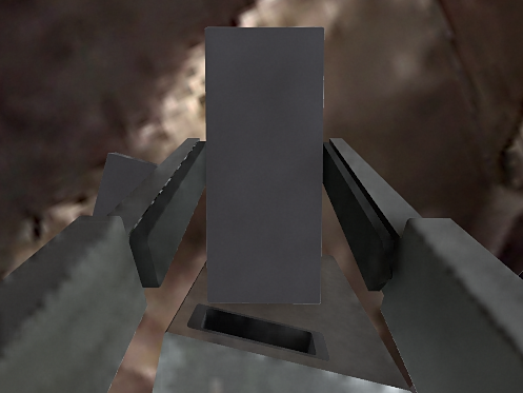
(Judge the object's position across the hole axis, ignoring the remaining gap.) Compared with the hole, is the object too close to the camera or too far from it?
Too far

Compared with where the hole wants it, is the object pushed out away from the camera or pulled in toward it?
Pushed out

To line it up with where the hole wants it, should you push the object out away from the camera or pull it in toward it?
Pull in

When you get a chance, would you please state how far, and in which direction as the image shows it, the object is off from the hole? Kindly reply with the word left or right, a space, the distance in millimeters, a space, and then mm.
left 1 mm

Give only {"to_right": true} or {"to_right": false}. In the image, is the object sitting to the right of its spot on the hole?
{"to_right": false}

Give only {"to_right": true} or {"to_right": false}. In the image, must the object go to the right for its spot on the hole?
{"to_right": true}

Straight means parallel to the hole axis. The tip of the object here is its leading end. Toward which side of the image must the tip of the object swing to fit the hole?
Left

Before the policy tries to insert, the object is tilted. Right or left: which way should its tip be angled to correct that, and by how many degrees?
Left, 12 degrees

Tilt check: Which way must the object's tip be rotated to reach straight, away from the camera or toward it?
The tip must be rotated 3° toward the camera.

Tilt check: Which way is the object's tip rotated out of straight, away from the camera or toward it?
The tip is rotated 3° away from the camera.

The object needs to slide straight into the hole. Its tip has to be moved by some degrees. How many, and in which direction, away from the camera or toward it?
3 degrees, toward the camera.
